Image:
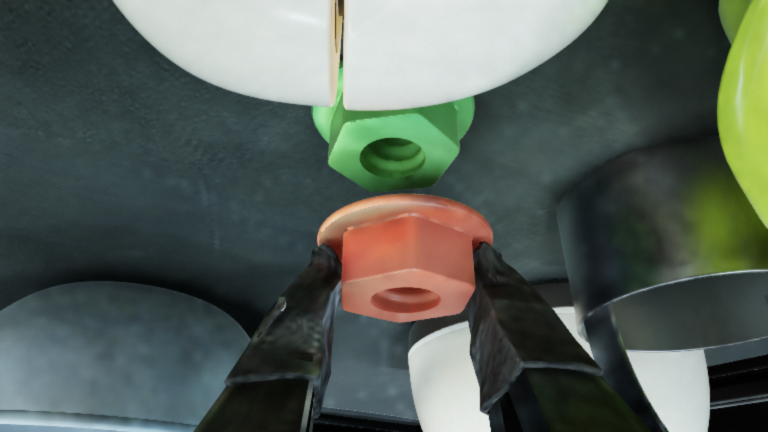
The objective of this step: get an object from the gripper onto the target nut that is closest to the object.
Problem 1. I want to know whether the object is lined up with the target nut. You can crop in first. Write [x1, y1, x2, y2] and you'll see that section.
[250, 60, 560, 370]
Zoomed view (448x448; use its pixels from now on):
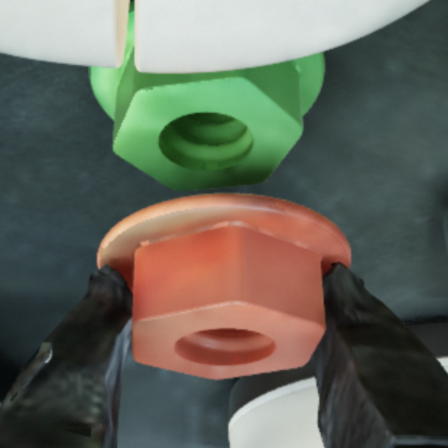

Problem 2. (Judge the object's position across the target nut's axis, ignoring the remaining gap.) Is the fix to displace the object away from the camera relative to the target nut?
No

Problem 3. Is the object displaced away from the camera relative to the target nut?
Yes

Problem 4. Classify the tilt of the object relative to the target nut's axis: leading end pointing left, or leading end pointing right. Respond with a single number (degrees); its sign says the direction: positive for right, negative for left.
0

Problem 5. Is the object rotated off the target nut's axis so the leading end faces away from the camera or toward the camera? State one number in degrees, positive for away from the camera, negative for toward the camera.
-1

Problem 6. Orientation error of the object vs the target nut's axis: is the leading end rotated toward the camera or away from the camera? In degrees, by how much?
Toward, 1 degree
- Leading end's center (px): (223, 257)
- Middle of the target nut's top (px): (205, 143)
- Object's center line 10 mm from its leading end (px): (224, 325)
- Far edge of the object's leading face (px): (222, 308)
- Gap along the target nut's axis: 13.7 mm
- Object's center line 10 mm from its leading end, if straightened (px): (224, 324)
